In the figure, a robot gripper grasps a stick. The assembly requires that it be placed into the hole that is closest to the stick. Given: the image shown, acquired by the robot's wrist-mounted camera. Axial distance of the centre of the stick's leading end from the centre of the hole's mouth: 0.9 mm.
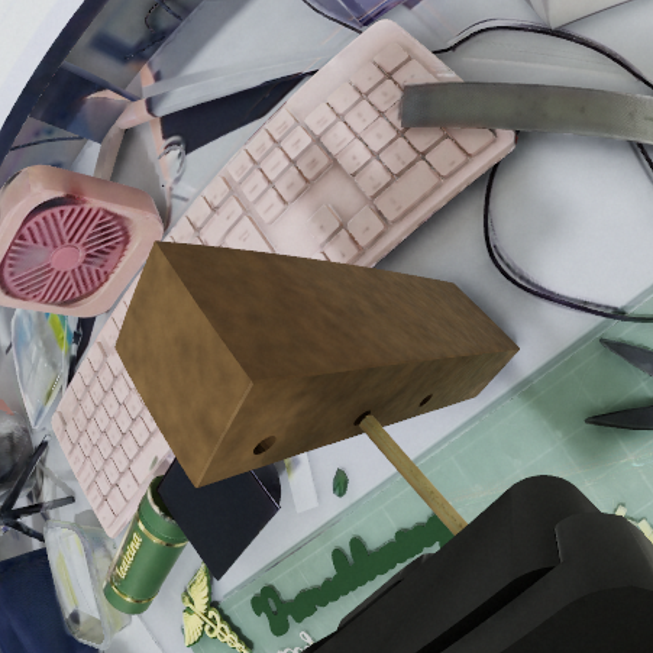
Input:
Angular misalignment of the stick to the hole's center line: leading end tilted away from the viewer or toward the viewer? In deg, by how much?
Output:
1.5° toward
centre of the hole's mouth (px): [362, 417]
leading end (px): [364, 419]
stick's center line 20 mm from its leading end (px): [406, 467]
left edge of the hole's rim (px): [353, 425]
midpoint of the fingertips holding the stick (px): [488, 561]
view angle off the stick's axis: 74.2°
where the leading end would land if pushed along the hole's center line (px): [362, 417]
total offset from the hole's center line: 0.3 mm
